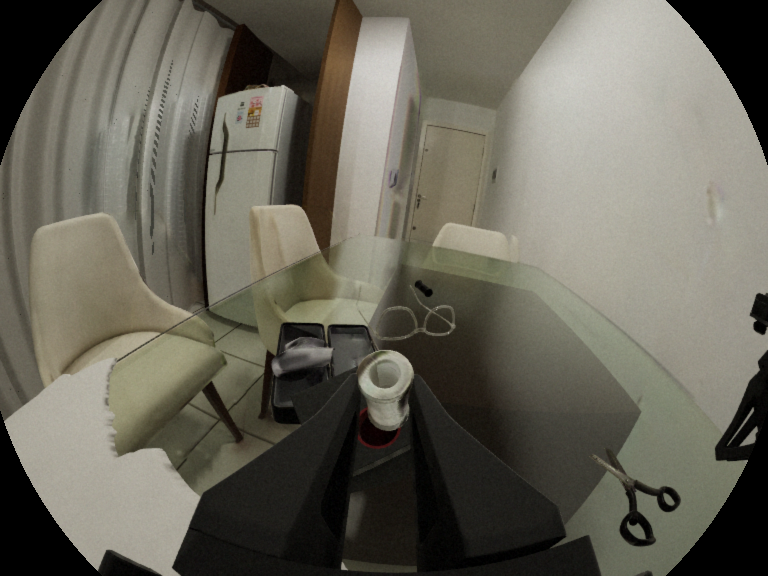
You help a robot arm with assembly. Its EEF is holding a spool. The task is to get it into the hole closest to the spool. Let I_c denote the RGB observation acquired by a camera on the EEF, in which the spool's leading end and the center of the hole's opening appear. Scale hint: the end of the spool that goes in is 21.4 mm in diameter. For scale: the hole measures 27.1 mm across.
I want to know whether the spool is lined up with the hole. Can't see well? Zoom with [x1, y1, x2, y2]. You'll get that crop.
[320, 370, 440, 490]
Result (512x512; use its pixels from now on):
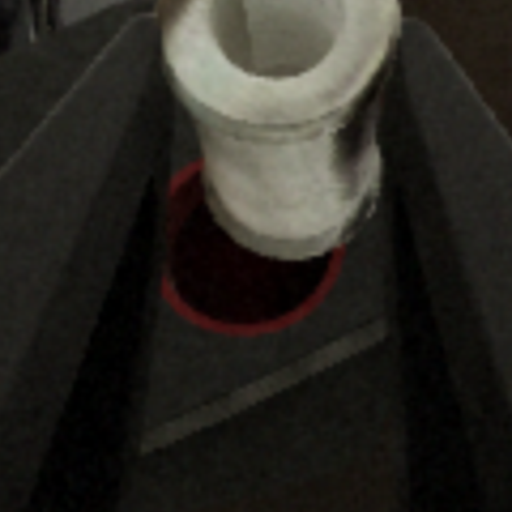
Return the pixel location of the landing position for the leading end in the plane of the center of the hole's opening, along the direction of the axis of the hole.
(302, 242)
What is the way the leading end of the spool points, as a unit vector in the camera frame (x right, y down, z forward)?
[0.05, 0.66, 0.75]
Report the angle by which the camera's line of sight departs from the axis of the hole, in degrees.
13°
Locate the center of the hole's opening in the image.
(244, 240)
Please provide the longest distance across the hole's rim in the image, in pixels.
178 px
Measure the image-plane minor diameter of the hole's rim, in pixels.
166 px
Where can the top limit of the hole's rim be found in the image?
(245, 157)
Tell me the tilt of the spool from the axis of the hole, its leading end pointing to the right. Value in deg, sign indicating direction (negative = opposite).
0
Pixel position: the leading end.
(292, 177)
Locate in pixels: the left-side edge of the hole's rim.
(155, 239)
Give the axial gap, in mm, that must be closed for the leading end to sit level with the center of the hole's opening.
Unclear when looking along the axis: roughly 27 to 47 mm. A look from the side would help.
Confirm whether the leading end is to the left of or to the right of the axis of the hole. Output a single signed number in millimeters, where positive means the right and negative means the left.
+8.8
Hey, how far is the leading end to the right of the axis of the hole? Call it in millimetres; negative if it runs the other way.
+8.8
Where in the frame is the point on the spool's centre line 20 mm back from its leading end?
(285, 127)
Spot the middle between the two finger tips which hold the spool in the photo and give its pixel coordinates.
(279, 66)
